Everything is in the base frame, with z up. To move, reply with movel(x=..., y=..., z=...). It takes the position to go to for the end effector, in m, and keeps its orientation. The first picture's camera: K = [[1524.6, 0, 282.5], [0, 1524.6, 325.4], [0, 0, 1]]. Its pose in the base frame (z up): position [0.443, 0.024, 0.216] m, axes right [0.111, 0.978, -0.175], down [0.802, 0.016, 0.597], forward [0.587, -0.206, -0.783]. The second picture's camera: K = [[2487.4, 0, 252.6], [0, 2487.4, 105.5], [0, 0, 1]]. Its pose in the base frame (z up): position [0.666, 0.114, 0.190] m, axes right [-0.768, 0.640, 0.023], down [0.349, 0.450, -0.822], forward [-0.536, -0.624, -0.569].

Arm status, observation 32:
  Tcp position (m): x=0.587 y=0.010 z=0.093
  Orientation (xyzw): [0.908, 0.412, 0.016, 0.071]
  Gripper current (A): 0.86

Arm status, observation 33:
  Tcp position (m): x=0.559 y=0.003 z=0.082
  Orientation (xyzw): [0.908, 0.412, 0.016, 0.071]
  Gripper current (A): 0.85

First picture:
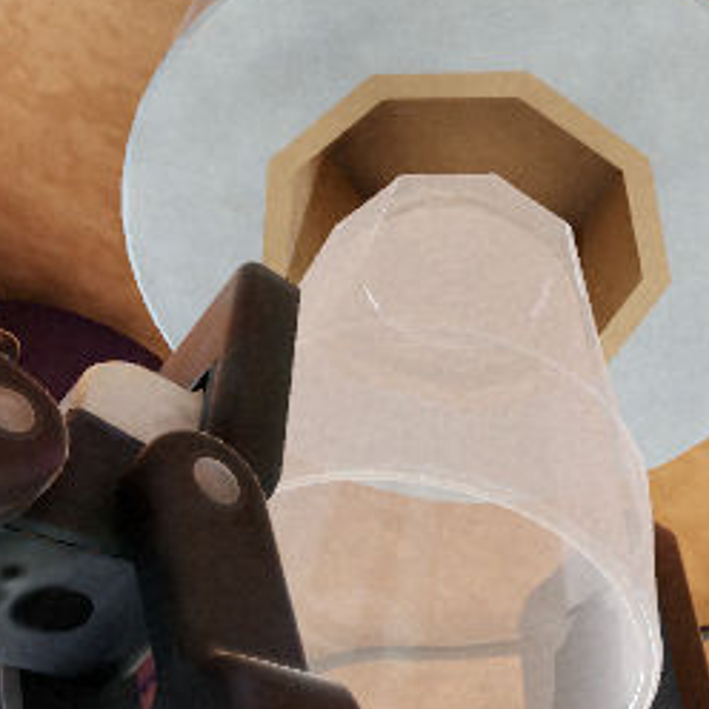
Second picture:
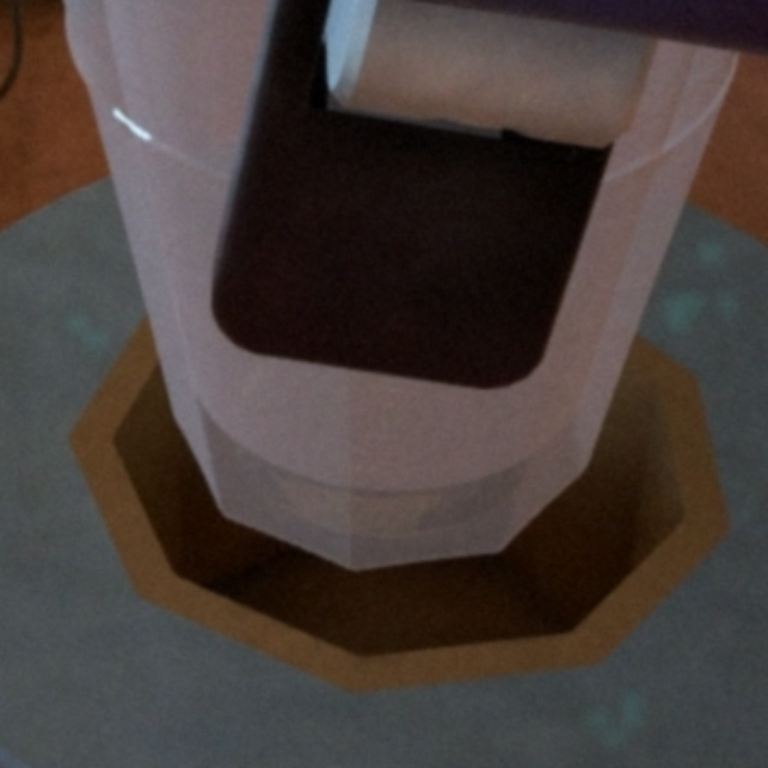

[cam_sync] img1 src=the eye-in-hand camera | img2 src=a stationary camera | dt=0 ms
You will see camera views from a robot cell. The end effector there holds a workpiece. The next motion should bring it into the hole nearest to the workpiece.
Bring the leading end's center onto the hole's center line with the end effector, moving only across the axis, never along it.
movel(x=0.557, y=0.003, z=0.082)
